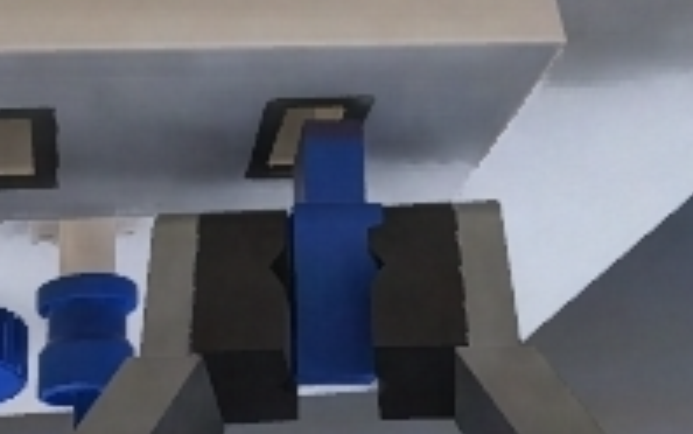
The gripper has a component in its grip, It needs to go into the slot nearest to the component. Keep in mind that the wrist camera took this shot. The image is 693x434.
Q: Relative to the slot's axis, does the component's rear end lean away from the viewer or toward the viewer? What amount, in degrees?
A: 5 degrees away
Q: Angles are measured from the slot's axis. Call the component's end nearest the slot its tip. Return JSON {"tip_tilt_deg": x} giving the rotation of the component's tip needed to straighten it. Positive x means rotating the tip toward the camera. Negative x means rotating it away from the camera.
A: {"tip_tilt_deg": -5}
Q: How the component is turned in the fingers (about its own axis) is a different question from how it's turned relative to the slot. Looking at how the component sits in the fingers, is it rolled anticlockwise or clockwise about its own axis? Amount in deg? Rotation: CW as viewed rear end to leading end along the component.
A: 9 degrees clockwise
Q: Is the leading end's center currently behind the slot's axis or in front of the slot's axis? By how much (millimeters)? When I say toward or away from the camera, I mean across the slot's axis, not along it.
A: 2.1 mm in front
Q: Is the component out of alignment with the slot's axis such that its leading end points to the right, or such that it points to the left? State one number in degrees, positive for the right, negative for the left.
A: 4
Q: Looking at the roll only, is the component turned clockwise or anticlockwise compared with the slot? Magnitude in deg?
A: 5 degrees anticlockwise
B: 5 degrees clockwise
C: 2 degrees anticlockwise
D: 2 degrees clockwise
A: A
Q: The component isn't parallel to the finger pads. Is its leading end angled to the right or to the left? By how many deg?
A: 0 degrees
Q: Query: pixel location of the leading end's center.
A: (325, 144)
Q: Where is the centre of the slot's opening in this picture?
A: (305, 141)
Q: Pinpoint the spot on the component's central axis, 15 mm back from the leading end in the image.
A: (330, 275)
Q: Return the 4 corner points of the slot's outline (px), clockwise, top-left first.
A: (286, 108), (351, 106), (322, 170), (264, 172)
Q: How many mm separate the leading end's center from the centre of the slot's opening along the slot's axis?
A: 1.6 mm
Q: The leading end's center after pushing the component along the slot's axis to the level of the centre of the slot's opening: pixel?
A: (323, 132)
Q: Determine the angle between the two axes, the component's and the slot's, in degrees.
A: 7
